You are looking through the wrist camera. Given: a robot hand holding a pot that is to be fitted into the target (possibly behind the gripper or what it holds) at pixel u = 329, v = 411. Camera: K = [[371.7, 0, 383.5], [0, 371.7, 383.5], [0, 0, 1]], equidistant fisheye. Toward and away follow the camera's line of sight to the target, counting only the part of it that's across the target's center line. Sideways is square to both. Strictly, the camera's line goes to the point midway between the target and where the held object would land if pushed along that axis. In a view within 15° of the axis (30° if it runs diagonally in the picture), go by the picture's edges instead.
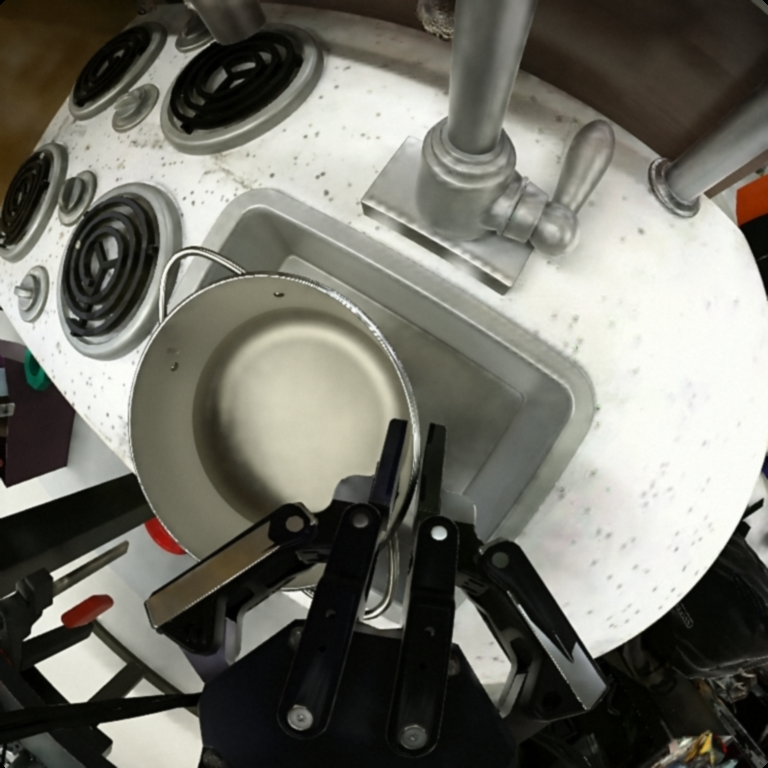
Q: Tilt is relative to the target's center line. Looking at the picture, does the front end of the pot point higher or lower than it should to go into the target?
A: lower
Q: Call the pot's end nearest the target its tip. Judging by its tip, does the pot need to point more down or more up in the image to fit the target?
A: up
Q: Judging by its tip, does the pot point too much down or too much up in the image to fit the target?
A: down
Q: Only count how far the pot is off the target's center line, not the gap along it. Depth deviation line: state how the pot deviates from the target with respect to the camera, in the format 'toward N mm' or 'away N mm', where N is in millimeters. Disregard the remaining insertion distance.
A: away 16.1 mm
